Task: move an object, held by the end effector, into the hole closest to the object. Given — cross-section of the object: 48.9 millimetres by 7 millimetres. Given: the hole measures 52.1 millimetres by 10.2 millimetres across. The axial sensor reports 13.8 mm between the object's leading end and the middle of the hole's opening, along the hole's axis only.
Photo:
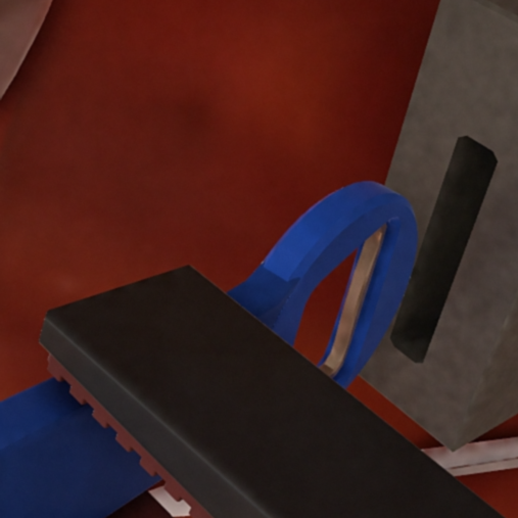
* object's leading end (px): (396, 272)
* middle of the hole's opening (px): (439, 256)
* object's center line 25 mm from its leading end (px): (323, 314)
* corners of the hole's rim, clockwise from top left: (460, 131), (500, 155), (421, 367), (388, 342)
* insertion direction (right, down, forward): [0.65, -0.26, 0.71]
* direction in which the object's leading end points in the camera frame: [0.52, -0.34, 0.78]
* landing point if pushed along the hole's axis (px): (440, 257)
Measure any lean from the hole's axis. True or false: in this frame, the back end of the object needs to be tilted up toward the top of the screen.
True
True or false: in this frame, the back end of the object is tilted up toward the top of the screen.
False
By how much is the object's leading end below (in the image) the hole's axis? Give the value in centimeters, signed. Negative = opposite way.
0.03
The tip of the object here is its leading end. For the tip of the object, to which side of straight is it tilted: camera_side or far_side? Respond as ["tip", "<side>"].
["tip", "far_side"]
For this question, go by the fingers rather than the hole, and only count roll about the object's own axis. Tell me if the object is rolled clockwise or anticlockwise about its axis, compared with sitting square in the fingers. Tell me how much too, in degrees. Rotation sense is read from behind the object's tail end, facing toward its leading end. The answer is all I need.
8 degrees anticlockwise
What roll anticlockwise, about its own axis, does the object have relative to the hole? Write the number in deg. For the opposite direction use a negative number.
0
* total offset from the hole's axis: 0.03 cm
